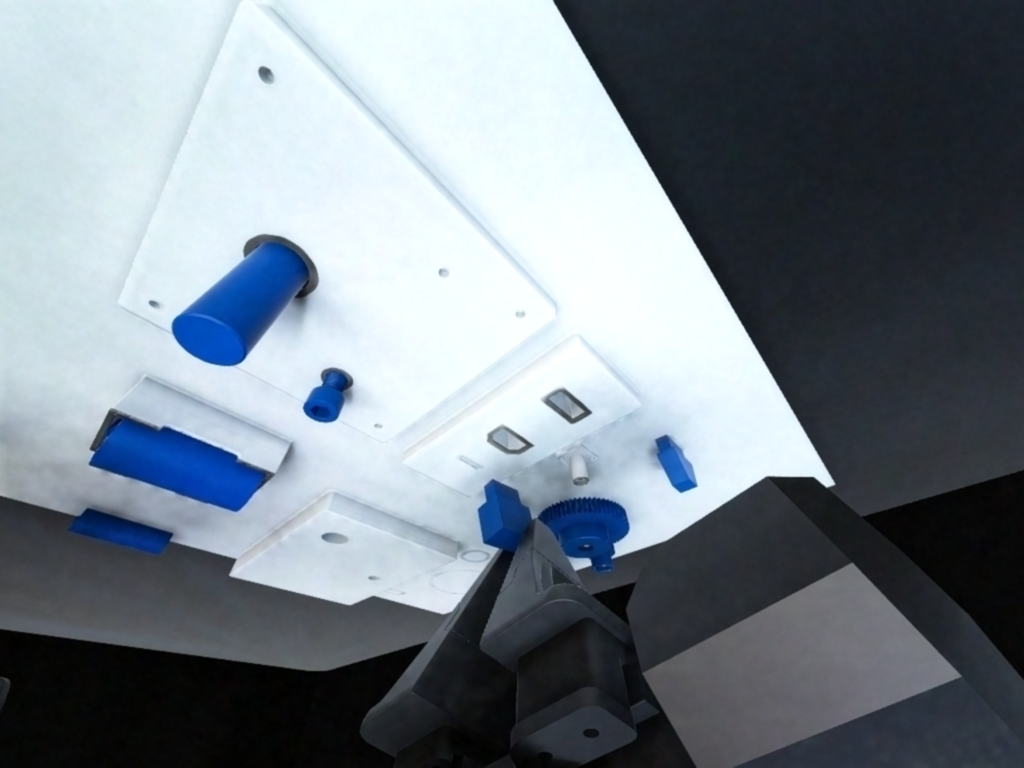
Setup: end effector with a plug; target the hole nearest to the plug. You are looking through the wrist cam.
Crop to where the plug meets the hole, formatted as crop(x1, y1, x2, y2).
crop(400, 360, 600, 560)
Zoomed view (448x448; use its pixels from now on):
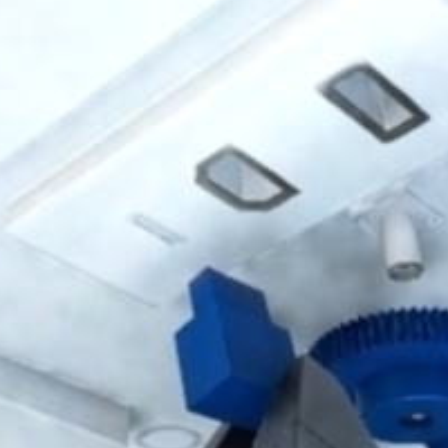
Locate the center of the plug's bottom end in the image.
(223, 290)
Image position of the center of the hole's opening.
(242, 183)
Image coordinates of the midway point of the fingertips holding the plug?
(289, 384)
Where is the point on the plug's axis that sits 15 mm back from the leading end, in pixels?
(237, 352)
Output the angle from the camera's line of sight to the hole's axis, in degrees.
52.2 deg
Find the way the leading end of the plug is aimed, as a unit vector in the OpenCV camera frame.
[-0.21, -0.58, 0.78]
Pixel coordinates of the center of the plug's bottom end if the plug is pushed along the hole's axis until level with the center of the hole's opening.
(224, 203)
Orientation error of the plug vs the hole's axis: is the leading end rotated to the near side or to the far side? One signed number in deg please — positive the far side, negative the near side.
6.8
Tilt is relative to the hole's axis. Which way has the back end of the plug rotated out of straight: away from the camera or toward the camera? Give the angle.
Toward the camera, 6.8°
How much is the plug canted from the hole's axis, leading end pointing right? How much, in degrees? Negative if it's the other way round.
-11.3
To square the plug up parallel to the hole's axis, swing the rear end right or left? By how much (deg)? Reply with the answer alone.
left, 11.3 deg
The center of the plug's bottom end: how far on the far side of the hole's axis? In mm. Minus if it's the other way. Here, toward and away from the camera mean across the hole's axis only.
7
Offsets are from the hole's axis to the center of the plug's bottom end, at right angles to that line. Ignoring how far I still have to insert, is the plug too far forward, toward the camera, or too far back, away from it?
It's too far back.
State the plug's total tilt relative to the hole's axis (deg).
13.2 deg
